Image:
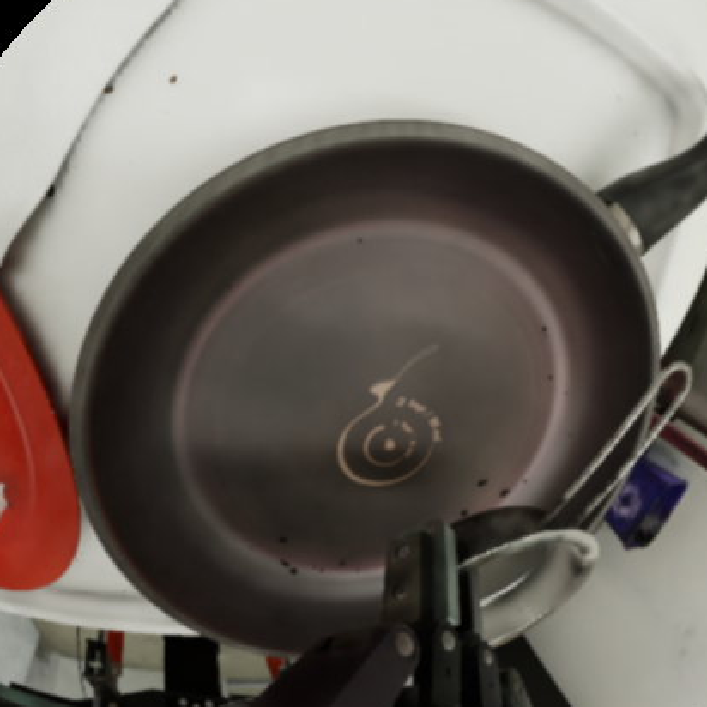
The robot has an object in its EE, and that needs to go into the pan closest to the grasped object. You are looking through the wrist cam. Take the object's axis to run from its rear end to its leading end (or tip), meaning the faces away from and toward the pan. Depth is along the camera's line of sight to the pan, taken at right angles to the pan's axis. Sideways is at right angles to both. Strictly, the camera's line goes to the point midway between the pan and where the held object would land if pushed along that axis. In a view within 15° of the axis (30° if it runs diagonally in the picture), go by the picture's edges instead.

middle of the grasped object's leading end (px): (474, 566)
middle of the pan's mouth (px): (427, 506)
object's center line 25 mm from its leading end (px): (496, 610)
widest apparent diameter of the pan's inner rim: 593 px
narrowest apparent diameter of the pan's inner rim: 494 px
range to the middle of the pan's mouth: 17.8 cm
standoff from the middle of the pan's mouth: 27.7 mm
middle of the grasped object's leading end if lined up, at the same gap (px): (452, 549)

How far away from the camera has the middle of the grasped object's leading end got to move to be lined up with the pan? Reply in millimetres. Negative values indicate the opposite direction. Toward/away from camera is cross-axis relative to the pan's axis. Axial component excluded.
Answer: -22.2

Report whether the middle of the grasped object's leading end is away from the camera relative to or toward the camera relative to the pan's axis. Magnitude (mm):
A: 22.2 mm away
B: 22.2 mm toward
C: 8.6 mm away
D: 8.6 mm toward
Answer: A

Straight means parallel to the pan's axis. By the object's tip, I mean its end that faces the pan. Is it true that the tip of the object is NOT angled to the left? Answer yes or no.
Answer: yes

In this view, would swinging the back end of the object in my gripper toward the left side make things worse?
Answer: Yes

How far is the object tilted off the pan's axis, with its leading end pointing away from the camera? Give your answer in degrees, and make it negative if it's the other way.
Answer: -0.8
